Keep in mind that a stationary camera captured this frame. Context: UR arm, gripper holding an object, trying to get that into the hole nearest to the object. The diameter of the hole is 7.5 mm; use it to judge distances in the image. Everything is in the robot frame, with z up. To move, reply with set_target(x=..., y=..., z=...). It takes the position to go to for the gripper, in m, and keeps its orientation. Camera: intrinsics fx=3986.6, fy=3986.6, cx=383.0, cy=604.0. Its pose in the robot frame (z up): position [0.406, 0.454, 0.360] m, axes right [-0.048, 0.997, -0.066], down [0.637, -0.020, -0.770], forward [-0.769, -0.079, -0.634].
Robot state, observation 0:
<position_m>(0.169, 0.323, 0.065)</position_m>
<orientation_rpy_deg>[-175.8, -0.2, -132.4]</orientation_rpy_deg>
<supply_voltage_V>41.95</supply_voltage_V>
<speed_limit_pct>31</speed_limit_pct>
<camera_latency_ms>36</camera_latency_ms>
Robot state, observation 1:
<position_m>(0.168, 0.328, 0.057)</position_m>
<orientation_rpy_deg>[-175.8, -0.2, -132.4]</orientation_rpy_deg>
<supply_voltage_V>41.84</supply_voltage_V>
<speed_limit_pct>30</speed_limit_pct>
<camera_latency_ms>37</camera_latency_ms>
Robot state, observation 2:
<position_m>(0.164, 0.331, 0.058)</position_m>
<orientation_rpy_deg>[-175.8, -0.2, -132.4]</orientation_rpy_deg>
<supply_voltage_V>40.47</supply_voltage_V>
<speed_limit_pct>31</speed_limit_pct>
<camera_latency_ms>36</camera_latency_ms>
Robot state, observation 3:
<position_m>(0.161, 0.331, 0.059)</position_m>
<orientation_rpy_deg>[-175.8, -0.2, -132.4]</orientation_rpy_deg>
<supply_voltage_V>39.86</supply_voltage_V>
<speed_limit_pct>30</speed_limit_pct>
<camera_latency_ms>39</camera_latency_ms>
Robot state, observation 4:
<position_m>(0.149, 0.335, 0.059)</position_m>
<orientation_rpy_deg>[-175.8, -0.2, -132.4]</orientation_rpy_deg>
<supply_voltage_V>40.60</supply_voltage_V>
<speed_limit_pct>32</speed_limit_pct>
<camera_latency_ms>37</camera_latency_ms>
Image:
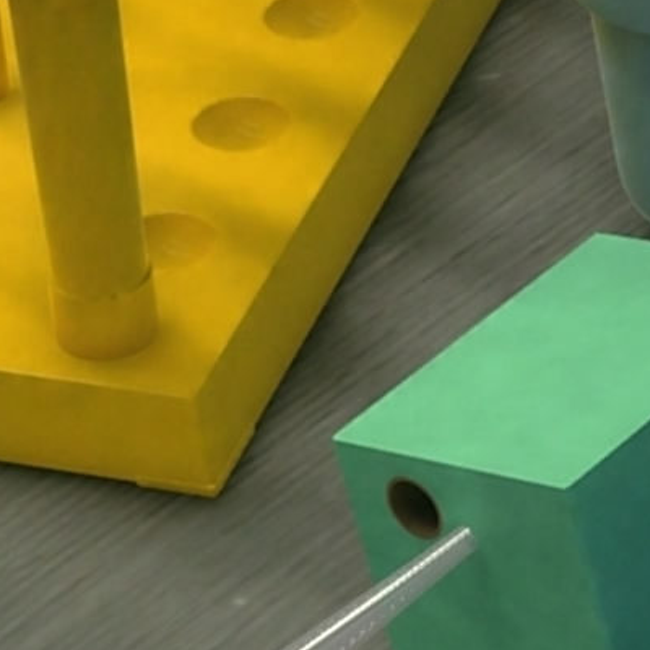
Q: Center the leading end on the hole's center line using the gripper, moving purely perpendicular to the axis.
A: set_target(x=0.144, y=0.328, z=0.059)
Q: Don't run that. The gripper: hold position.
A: set_target(x=0.149, y=0.335, z=0.059)
